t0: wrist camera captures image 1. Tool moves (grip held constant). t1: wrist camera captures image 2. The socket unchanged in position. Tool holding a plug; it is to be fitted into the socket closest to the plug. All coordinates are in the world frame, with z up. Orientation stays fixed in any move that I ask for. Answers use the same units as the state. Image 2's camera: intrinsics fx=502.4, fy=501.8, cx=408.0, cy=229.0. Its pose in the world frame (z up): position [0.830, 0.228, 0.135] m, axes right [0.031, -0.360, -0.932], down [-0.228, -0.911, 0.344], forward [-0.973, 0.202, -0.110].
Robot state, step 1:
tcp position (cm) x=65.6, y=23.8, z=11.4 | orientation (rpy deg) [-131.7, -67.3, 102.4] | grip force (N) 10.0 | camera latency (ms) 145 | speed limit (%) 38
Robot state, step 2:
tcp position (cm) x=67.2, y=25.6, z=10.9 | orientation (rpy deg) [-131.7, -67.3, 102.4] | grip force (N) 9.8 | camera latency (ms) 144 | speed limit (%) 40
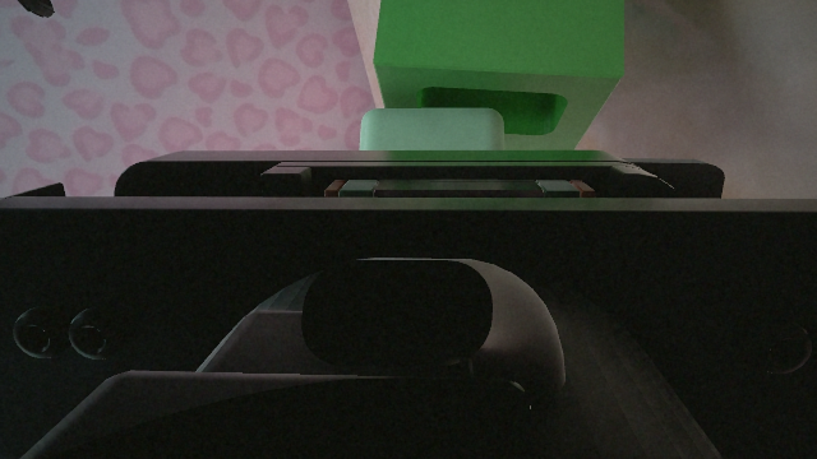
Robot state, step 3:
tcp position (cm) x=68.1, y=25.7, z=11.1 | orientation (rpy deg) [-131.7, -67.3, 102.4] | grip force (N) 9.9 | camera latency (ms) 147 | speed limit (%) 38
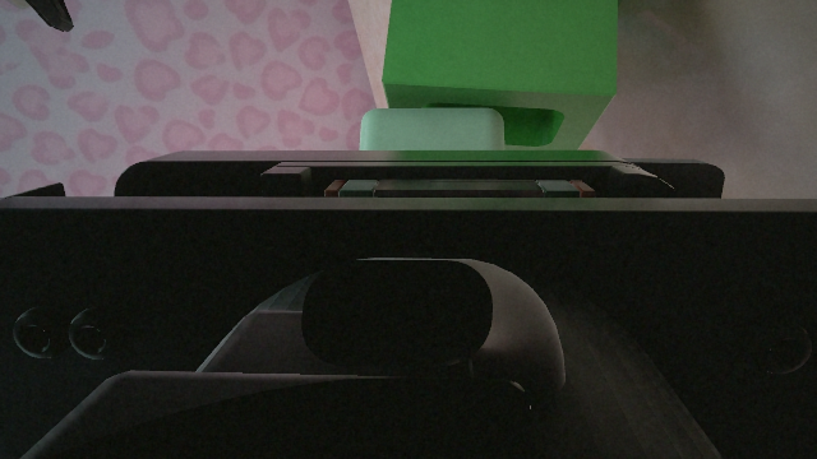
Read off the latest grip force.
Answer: 9.9 N

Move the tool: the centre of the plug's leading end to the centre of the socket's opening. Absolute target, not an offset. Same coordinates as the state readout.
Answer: x=67.9, y=25.2, z=9.3

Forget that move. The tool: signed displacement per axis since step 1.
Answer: x=2.5, y=1.9, z=-0.3
